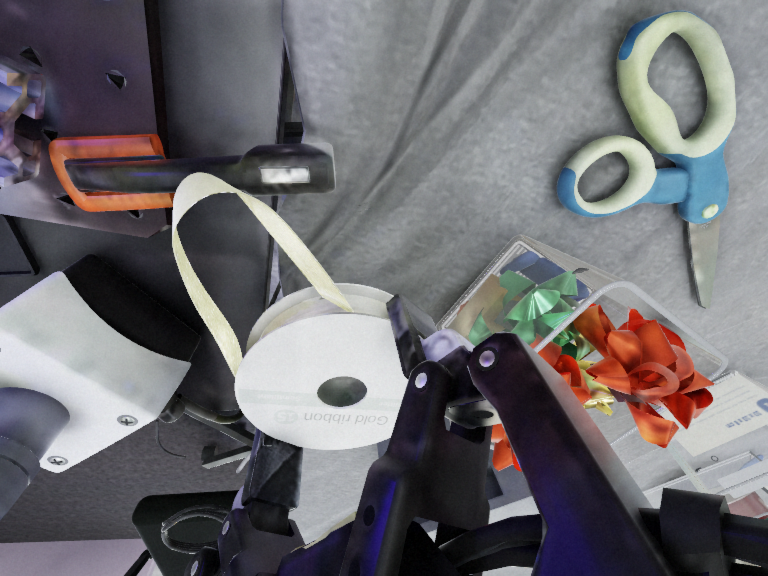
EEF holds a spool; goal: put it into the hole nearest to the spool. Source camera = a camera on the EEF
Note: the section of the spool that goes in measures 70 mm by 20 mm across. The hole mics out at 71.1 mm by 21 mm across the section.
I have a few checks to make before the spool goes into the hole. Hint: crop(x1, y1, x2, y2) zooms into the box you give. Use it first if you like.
crop(120, 106, 590, 576)
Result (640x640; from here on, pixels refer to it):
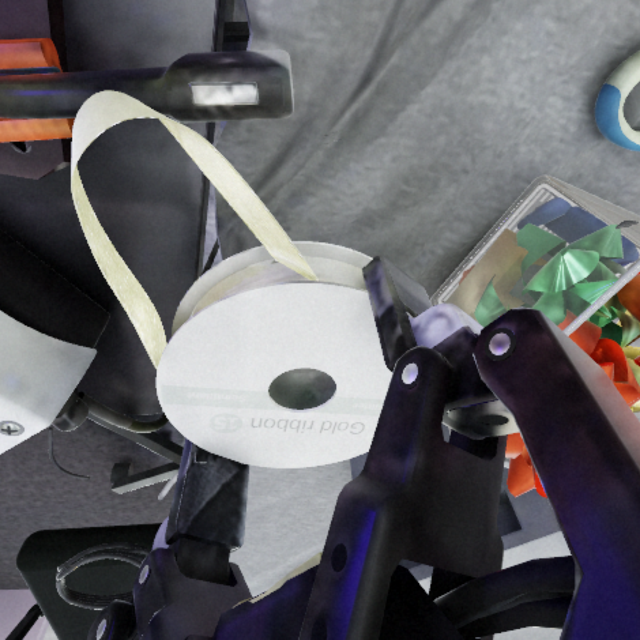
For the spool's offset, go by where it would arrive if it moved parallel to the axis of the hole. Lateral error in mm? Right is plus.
1.8 mm
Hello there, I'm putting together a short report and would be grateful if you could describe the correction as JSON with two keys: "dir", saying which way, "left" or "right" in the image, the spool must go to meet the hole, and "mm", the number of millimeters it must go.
{"dir": "left", "mm": 1.8}
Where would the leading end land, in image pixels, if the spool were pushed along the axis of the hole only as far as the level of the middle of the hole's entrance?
(450, 534)
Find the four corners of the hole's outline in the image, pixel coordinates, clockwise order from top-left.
(379, 531), (504, 484), (522, 529), (386, 577)
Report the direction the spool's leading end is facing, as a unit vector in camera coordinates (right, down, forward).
[0.44, 0.73, 0.53]
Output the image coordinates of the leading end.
(357, 430)
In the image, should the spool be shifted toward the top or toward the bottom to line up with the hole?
Toward the top
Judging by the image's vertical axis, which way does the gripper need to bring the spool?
Up
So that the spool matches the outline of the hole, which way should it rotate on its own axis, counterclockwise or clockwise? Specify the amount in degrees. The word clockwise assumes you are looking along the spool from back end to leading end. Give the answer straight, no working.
Counterclockwise, 0.4 degrees
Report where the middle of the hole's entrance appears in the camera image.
(446, 530)
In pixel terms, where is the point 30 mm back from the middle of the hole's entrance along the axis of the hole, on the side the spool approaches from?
(424, 505)
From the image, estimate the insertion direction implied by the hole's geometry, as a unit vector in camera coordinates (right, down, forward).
[0.45, 0.73, 0.52]
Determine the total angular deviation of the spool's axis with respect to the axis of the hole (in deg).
0.4 degrees
